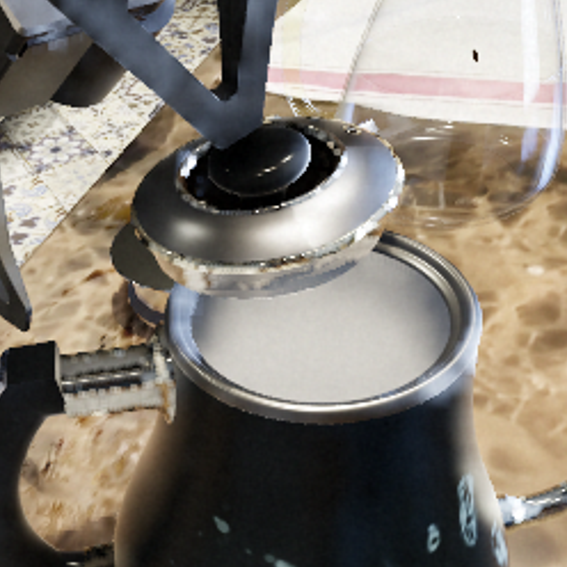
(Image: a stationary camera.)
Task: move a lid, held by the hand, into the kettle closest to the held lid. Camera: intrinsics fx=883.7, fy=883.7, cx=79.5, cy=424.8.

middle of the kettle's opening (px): (316, 304)
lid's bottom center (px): (265, 228)
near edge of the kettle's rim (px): (316, 403)
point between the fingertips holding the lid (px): (239, 135)
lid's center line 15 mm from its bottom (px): (261, 185)
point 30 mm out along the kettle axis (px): (322, 217)
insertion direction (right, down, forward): [0.14, 0.70, 0.70]
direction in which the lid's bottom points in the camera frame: [0.24, 0.68, 0.69]
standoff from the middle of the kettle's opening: 12.9 mm
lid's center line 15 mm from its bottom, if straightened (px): (266, 184)
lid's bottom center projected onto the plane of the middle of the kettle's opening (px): (265, 262)

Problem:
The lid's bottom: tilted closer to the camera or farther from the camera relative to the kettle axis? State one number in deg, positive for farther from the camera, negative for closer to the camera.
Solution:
+1

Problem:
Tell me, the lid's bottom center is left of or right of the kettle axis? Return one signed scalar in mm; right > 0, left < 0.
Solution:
-15.8

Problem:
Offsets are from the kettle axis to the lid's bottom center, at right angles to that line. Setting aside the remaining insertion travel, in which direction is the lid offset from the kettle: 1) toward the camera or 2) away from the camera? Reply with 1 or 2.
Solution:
2

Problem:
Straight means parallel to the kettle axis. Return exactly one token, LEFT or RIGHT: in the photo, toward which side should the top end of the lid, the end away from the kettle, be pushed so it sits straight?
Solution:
RIGHT

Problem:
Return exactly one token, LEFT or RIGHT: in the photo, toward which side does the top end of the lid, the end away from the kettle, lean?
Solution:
LEFT
